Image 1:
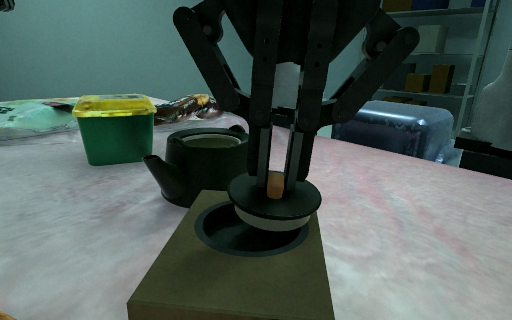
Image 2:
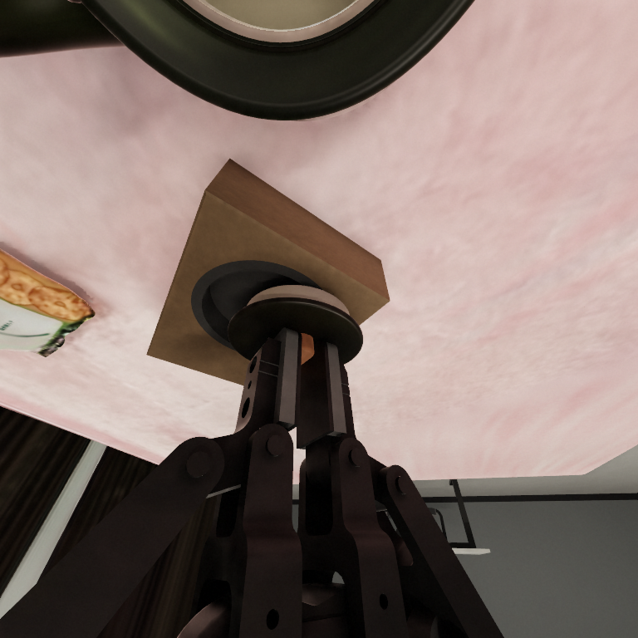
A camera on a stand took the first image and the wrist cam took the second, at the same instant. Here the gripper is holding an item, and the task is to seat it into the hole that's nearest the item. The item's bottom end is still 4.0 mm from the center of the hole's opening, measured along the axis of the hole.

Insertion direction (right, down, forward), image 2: [0.03, -0.74, 0.68]
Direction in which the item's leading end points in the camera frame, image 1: [-0.08, 0.91, 0.40]

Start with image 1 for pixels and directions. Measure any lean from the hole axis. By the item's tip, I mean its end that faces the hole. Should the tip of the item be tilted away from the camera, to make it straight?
No

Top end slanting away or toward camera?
toward
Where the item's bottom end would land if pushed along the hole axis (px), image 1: (272, 214)
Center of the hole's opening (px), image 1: (251, 222)
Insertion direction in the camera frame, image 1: [-0.03, 0.95, 0.31]
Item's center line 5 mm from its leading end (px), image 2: (297, 328)
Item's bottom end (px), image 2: (298, 320)
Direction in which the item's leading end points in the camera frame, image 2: [0.03, -0.80, 0.59]
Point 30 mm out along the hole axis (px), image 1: (253, 177)
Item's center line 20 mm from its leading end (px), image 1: (275, 181)
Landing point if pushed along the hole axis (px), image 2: (298, 313)

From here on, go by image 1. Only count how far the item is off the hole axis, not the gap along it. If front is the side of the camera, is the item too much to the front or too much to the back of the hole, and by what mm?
Too much to the back, 12.4 mm.
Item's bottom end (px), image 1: (272, 208)

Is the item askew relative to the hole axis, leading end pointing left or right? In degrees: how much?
Left, 3.1°

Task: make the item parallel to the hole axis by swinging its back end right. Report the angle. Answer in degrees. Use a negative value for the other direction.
-3.1
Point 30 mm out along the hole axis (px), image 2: (252, 371)
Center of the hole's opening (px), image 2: (264, 319)

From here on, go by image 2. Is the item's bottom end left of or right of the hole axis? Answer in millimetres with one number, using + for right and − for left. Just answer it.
15.9
